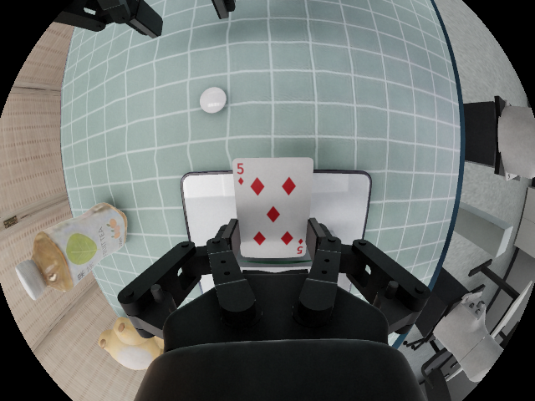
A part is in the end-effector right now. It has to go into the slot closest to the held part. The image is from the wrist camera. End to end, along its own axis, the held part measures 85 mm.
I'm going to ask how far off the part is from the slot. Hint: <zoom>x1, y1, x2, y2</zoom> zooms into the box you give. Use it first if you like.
<zoom>190, 140, 370, 320</zoom>
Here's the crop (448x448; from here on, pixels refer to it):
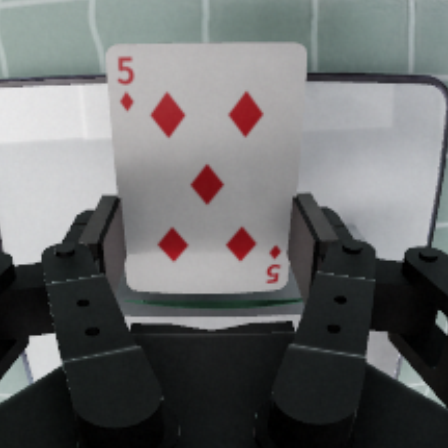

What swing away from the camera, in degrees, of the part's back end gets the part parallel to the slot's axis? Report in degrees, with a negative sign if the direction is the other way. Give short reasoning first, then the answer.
Leading end at [207, 292]
50 mm back along its center line: [207, 161]
If it were straight, that would be at [207, 153]
The difference has a component of 6.7 px closer to the camera
At about 0.97 px/mm, that's 6.7 / 0.97 = 6.9 mm
Its back end leans asin(6.9 / 50) = 8° that way, so its leading end points farther from the camera
=> 8

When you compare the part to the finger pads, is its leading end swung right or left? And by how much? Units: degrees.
0°

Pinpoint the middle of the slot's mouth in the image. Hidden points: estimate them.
[225, 304]

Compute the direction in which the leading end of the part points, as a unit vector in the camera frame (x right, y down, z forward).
[0.01, 0.91, 0.40]

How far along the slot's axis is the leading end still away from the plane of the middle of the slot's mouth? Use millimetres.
4.1 mm

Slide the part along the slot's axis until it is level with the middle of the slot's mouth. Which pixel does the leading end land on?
[207, 301]

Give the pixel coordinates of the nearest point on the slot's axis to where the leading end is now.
[226, 295]
